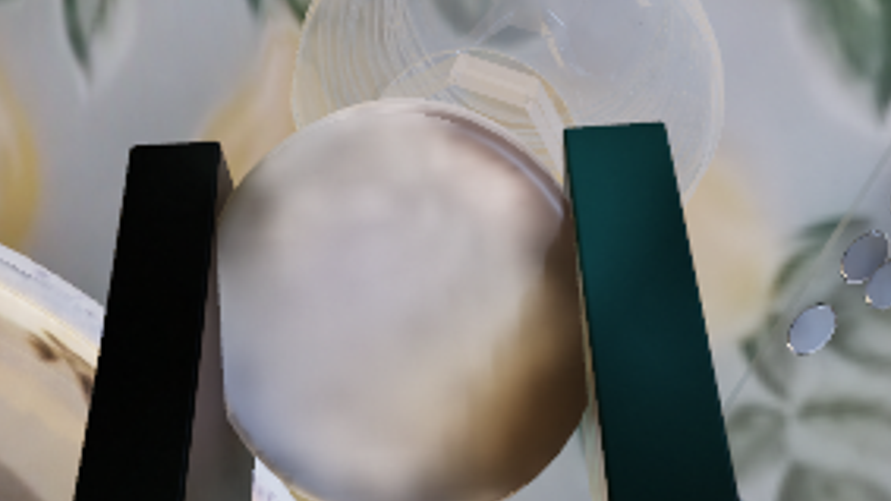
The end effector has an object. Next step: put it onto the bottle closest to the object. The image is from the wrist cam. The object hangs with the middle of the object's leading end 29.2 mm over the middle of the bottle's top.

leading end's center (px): (409, 277)
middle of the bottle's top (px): (462, 184)
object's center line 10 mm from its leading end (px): (401, 304)
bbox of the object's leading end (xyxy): [233, 97, 589, 464]
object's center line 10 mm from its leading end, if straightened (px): (391, 325)
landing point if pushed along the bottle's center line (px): (446, 179)
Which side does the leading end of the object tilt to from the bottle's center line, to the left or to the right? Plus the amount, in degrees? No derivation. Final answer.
left, 1°
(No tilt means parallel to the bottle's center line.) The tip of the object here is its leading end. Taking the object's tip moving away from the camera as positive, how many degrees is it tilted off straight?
9°
